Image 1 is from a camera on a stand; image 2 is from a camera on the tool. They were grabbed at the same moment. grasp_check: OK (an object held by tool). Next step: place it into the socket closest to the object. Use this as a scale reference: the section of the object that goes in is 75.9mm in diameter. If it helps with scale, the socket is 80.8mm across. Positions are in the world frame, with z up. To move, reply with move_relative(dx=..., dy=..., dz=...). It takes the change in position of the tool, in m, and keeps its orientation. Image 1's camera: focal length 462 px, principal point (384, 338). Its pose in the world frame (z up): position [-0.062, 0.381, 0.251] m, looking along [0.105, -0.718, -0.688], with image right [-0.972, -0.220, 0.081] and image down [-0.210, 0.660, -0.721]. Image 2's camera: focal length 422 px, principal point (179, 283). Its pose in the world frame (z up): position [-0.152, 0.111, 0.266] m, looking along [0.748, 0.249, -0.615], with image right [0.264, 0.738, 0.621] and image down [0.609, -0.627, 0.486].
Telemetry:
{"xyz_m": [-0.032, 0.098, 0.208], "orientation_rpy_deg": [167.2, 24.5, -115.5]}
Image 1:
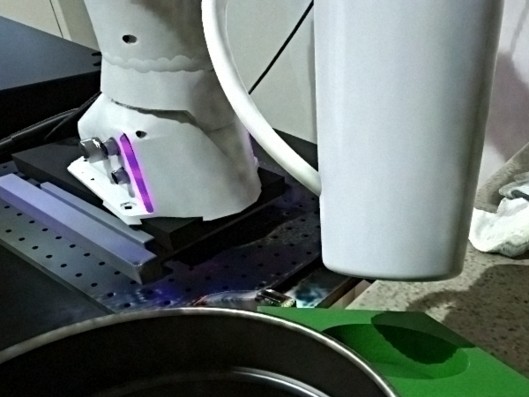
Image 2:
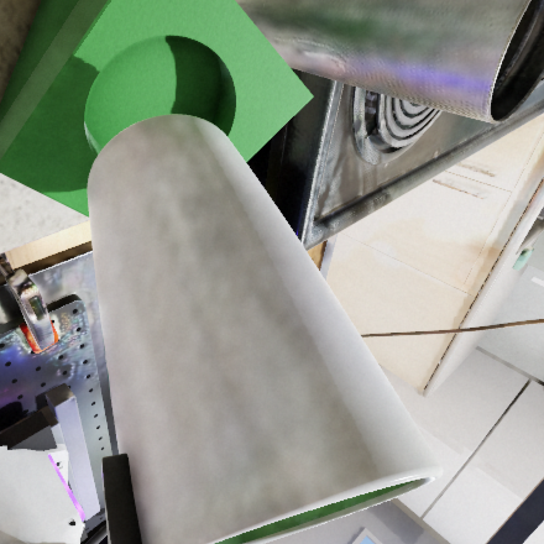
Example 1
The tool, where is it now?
[-0.032, 0.098, 0.208]
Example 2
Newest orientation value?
[167.2, 24.5, -115.5]
